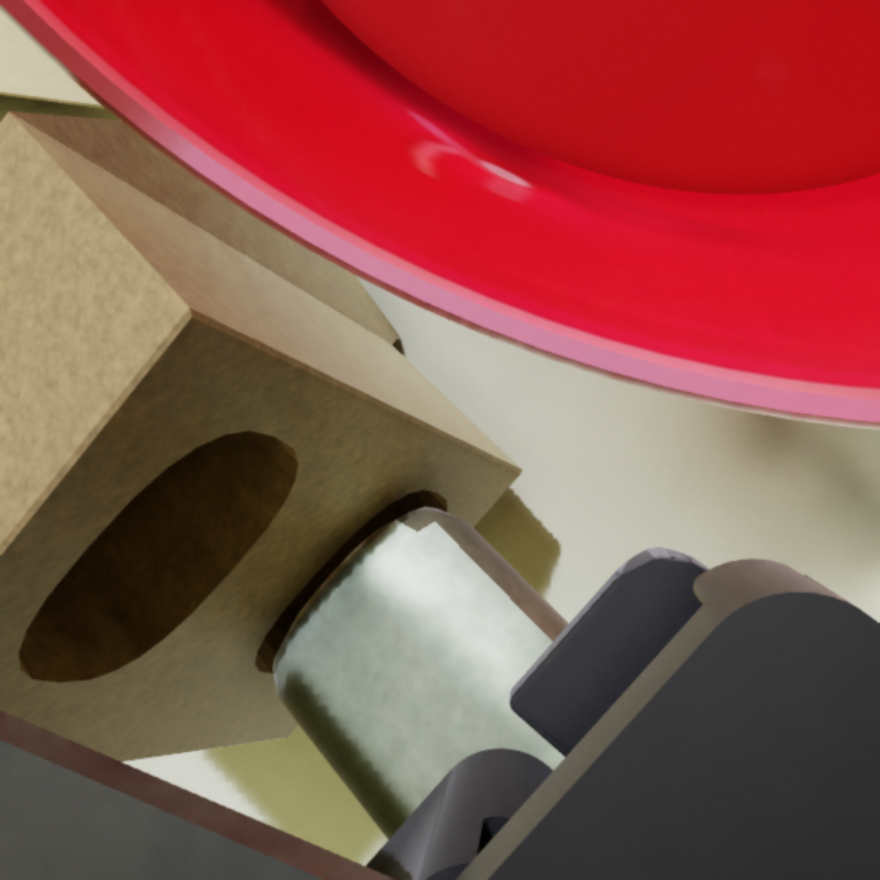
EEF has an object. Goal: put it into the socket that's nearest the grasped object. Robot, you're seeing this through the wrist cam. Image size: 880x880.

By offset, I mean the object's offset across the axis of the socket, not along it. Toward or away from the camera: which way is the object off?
Toward the camera
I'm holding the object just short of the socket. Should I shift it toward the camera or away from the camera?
I should shift it away from the camera.
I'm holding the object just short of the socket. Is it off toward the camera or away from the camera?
It's off toward the camera.
